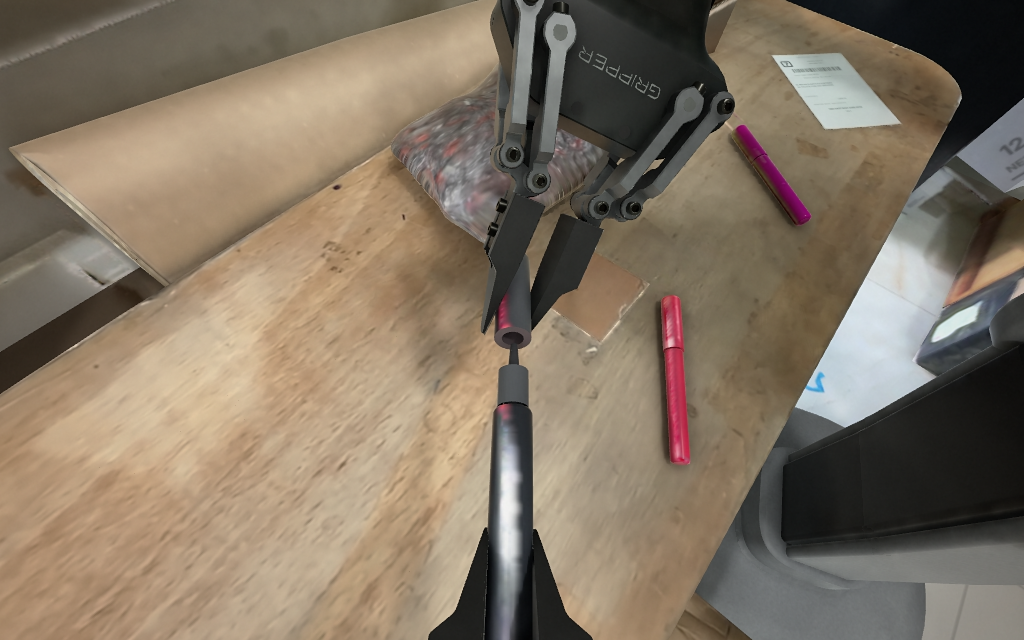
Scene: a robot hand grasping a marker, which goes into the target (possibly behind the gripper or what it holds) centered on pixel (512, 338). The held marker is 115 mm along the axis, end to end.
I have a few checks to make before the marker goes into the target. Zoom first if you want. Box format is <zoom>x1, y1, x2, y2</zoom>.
<zoom>450, 330, 570, 450</zoom>
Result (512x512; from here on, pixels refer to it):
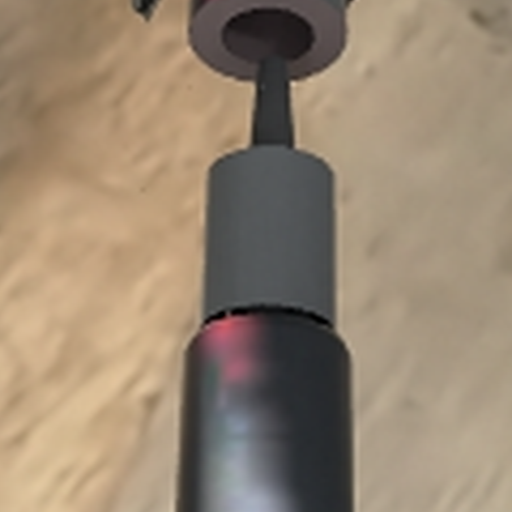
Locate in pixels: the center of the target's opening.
(268, 36)
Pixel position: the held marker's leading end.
(273, 61)
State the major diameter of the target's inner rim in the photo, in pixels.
95 px
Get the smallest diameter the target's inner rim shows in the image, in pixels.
57 px
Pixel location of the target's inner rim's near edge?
(268, 7)
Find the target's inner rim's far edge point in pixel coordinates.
(267, 65)
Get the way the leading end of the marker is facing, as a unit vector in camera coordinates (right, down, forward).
[0.02, -0.81, 0.58]
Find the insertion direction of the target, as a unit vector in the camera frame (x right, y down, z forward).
[0.01, -0.77, 0.64]
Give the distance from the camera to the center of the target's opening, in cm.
17.1 cm
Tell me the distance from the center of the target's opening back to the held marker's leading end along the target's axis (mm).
3.1 mm
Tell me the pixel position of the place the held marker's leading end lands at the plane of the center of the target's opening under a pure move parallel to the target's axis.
(273, 35)
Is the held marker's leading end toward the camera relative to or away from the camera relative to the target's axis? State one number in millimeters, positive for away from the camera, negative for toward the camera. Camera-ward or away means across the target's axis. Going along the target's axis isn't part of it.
-0.1
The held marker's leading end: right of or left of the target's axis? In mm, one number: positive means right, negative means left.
0.5
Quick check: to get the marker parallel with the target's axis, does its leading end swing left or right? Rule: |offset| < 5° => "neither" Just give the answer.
neither
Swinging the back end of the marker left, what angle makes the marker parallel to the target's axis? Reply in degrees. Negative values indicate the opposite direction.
-1
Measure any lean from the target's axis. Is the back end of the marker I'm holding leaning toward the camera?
No.
